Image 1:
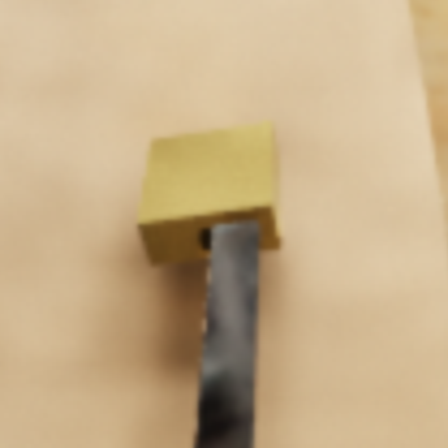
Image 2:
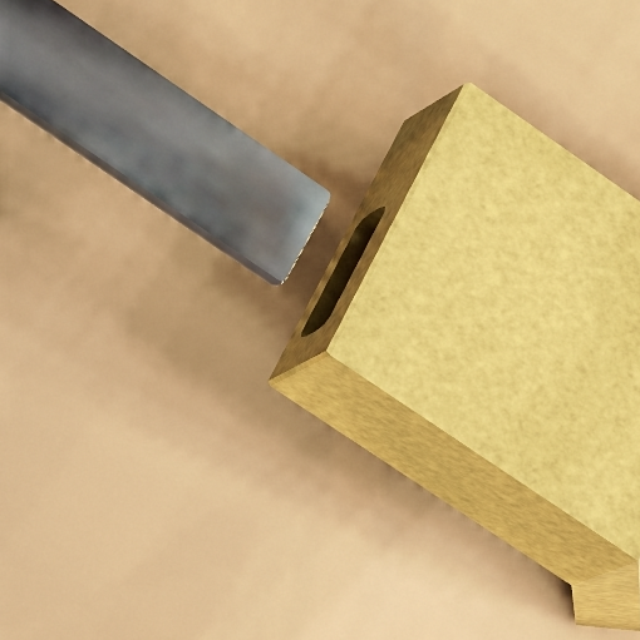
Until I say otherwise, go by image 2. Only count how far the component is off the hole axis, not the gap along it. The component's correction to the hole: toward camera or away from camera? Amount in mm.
Away from camera, 10.0 mm.
